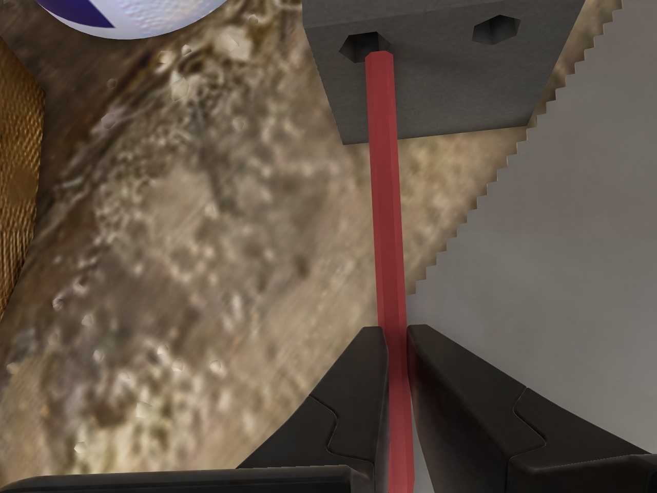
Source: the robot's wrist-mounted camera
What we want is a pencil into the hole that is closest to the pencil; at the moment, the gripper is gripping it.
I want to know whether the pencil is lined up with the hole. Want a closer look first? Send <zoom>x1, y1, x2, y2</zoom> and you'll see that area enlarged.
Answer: <zoom>290, 0, 500, 210</zoom>
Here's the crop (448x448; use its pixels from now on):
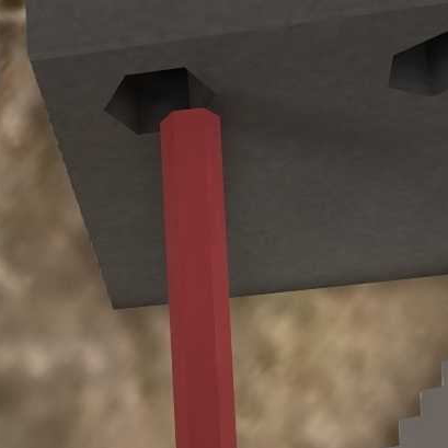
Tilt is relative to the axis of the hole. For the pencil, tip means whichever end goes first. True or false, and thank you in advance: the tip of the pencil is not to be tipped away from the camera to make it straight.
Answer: False
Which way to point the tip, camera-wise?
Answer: Away from the camera.
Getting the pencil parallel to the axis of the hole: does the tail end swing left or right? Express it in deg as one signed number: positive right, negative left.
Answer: 1
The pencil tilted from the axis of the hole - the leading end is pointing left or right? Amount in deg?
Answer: right, 1 degree
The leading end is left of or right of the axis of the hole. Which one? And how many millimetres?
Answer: right, 2.9 mm
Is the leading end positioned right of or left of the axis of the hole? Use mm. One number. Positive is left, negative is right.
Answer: -2.9
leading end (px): x=189, y=119
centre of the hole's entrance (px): x=159, y=102
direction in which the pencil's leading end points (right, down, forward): [-0.05, -1.00, 0.04]
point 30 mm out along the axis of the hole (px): x=178, y=384
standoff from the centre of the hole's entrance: 2.2 mm
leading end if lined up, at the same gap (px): x=161, y=121
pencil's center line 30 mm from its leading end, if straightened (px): x=210, y=404
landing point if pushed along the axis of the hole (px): x=188, y=100
